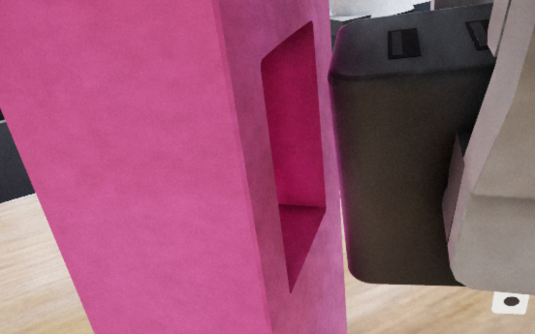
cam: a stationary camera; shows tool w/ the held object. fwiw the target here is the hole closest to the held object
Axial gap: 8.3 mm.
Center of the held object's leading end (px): [342, 154]
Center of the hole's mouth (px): [301, 153]
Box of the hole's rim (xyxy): [259, 18, 326, 295]
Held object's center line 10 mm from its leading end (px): [395, 151]
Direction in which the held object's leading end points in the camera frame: [-0.96, 0.03, 0.28]
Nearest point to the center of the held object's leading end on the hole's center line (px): [342, 155]
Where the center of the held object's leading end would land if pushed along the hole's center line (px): [301, 153]
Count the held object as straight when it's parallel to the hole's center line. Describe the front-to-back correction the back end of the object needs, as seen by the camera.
Leaning toward the camera
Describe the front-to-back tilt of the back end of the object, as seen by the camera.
Leaning away from the camera
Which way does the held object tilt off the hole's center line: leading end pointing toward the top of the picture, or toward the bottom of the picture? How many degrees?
Down, 4°
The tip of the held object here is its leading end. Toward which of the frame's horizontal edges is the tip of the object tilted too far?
Toward the bottom edge
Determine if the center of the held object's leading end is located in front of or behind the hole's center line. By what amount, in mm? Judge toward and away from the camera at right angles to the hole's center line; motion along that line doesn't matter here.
In front, 0.1 mm
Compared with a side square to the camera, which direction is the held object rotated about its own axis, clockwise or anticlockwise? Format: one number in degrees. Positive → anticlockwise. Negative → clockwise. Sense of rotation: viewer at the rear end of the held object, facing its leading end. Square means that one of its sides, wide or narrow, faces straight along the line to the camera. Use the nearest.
32
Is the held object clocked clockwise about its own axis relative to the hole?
No
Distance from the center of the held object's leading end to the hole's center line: 0.2 mm
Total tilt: 7°
